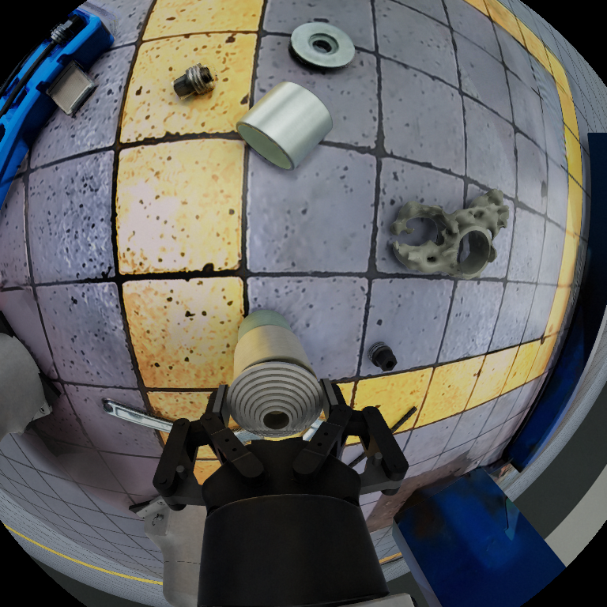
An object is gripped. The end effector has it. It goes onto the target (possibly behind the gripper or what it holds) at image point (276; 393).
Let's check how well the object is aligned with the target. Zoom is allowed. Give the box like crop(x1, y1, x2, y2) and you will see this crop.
crop(190, 300, 370, 480)
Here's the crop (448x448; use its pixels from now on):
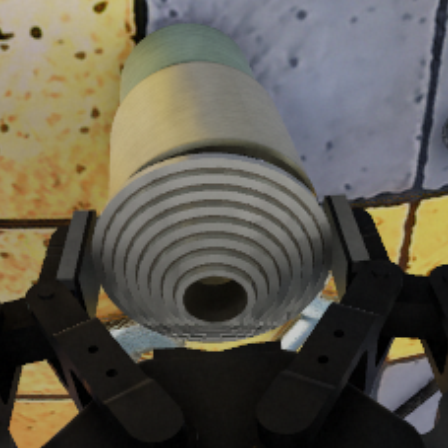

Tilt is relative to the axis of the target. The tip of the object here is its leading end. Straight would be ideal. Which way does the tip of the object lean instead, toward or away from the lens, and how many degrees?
Away from the lens, 2°

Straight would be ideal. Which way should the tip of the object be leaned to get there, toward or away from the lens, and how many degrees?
Toward the lens, 2°

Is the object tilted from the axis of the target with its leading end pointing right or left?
right

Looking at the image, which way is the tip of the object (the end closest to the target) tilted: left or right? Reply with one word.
right

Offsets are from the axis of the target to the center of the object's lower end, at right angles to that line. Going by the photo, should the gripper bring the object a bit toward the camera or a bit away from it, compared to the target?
A bit toward the camera, 2.2 mm.

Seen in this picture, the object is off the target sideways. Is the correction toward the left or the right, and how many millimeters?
Toward the right, 2.5 mm

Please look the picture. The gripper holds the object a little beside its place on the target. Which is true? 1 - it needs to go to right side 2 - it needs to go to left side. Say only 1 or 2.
1
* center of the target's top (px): (216, 233)
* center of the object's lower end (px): (212, 254)
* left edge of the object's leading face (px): (96, 267)
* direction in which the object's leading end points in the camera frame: [-0.12, -0.30, 0.95]
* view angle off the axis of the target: 39°
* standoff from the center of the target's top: 7.5 mm
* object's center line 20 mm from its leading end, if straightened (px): (222, 298)
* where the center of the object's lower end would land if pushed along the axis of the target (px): (209, 239)
